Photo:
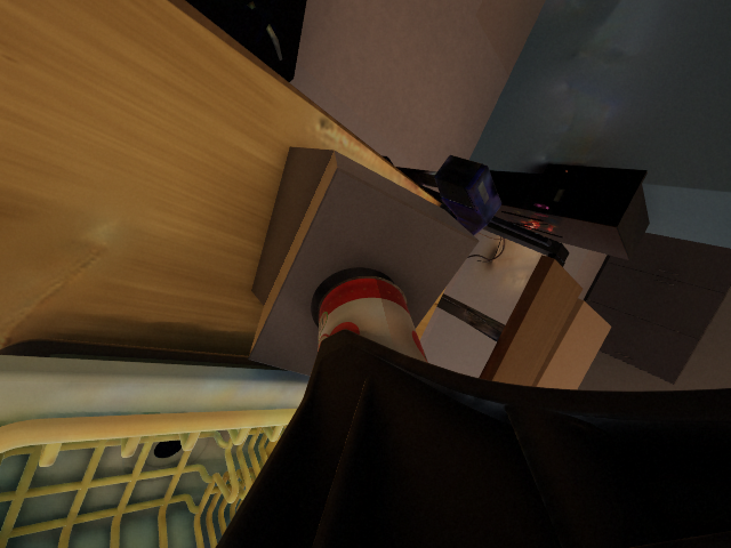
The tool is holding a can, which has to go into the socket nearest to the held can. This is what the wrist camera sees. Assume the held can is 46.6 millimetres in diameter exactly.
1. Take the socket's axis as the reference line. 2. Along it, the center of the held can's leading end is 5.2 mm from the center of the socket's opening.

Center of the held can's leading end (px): (363, 313)
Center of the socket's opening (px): (357, 307)
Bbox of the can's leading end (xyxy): [317, 275, 407, 346]
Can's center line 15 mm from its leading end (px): (366, 334)
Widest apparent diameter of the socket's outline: 91 px
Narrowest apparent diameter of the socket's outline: 74 px
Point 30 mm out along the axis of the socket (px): (363, 347)
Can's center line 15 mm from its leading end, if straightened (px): (366, 332)
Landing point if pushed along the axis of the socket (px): (362, 307)

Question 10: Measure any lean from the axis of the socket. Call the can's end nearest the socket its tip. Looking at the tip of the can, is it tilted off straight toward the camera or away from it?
Toward

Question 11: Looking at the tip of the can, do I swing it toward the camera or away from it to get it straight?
Away

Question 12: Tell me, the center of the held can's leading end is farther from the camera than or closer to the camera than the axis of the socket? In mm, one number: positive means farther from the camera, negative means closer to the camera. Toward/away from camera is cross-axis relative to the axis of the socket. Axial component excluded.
0.6

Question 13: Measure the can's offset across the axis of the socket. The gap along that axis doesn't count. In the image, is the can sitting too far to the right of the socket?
Yes

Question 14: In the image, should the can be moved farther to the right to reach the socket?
No
